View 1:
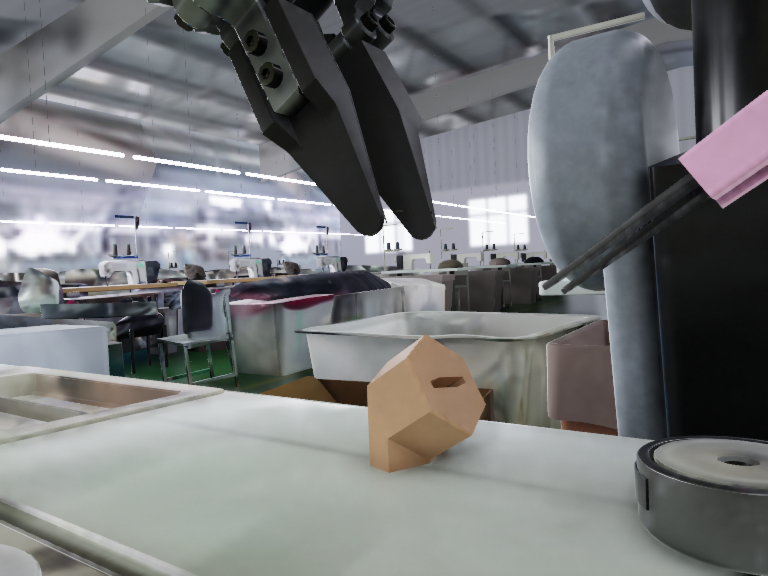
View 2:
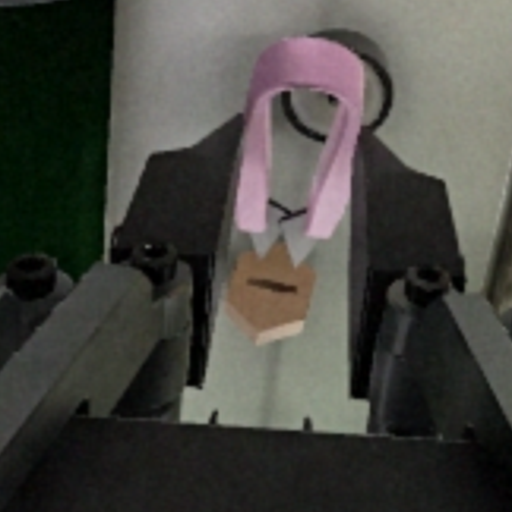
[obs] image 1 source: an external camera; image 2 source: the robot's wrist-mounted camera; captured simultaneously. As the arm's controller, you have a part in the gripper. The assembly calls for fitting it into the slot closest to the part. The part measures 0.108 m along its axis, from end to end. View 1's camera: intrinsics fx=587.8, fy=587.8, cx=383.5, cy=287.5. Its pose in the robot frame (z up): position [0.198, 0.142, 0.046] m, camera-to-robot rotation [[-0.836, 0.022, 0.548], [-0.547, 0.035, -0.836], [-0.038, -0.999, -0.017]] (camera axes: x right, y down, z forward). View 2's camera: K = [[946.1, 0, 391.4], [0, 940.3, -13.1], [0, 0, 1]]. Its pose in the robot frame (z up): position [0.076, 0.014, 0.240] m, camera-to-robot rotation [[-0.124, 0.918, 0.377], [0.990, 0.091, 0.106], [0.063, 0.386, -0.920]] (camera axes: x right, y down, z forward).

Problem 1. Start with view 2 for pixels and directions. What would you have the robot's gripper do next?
Move the part 4.2 mm to the far side. Then push it straight in.
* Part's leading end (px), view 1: (552, 290)
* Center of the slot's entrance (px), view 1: (448, 382)
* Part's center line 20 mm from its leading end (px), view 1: (633, 232)
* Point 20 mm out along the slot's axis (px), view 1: (513, 339)
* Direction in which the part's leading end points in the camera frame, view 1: [-0.67, 0.57, 0.48]
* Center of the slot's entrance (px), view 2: (272, 285)
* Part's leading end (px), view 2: (278, 261)
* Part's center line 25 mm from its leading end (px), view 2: (284, 229)
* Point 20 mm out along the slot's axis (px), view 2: (277, 263)
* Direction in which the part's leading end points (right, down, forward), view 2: [-0.15, 0.55, 0.82]
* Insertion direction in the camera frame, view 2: [-0.18, 0.56, 0.81]
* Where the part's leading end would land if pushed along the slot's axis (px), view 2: (269, 300)
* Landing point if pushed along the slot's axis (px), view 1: (440, 366)
